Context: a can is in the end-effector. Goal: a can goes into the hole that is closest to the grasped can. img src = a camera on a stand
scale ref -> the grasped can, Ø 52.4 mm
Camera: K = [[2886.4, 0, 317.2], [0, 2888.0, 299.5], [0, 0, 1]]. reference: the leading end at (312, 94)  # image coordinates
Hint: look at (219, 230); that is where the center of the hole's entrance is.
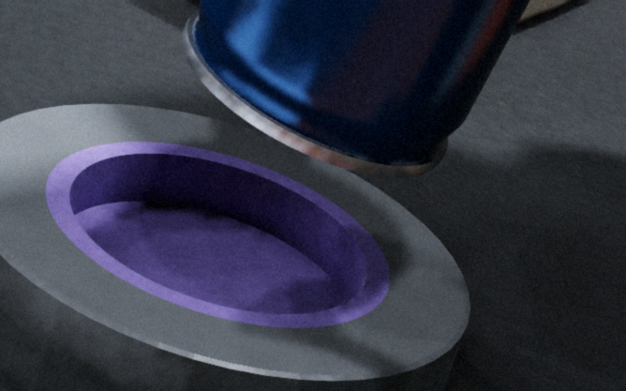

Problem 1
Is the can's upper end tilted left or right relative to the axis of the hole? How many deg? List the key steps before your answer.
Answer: Leading end at (312, 94)
10 mm back along its center line: (336, 48)
If it were straight, that would be at (328, 45)
The difference has a component of 8.0 px right
At about 5.63 px/mm, that's 8.0 / 5.63 = 1.4 mm
Its upper end leans asin(1.4 / 10) = 8° that way, so its leading end points left
=> Right, 8°
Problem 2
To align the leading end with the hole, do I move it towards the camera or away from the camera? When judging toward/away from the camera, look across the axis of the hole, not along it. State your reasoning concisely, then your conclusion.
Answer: Leading end at (312, 94), hole at (219, 230)
Gap along the axis ≈ 33.4 mm
Pushed straight in, it lands at (260, 253)
Its miss has a component of 8.7 px towards the camera
Scale that way ≈ 2.4 px/mm
Offset = 8.7 / 2.4 = 3.6 mm
=> Away
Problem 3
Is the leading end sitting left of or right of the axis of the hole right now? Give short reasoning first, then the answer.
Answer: Leading end at (312, 94), hole at (219, 230)
Gap along the axis ≈ 33.4 mm
Pushed straight in, it lands at (260, 253)
Its miss has a component of 46.2 px right
Scale that way ≈ 5.41 px/mm
Offset = 46.2 / 5.41 = 8.5 mm
=> Right
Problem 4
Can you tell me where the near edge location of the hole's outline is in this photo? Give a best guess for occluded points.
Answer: (196, 298)
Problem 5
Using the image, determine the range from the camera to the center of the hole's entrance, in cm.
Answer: 53.5 cm
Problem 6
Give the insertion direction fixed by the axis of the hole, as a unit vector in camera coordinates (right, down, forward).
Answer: [-0.29, 0.84, 0.45]
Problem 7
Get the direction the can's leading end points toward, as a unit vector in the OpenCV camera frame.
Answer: [-0.42, 0.79, 0.44]
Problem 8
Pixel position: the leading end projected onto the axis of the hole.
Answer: (270, 72)
